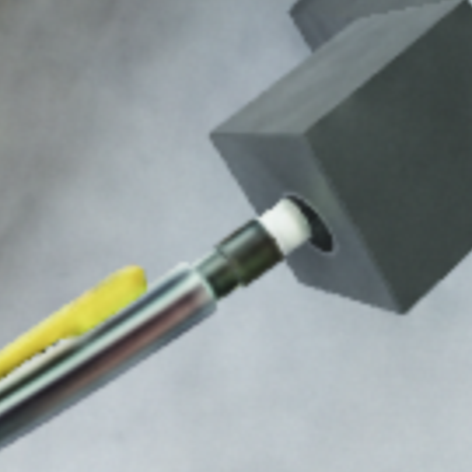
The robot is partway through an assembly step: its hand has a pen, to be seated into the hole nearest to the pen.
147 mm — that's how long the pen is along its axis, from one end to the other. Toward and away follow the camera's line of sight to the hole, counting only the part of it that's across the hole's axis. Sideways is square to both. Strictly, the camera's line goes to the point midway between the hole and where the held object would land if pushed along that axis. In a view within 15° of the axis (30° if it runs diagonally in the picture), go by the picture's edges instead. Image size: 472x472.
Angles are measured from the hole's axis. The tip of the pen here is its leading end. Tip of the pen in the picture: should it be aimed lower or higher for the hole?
higher
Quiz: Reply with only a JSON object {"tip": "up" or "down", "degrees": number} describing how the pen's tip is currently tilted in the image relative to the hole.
{"tip": "down", "degrees": 4}
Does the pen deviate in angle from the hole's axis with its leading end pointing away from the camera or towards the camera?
towards
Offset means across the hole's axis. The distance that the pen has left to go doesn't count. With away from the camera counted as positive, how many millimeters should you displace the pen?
3.6 mm
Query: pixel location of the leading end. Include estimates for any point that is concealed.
(299, 217)
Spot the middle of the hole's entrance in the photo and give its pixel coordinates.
(309, 224)
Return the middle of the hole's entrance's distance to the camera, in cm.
12.6 cm
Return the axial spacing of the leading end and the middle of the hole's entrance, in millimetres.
1.8 mm
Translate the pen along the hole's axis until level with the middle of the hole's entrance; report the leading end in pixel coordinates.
(308, 209)
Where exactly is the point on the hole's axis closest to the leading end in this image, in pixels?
(299, 232)
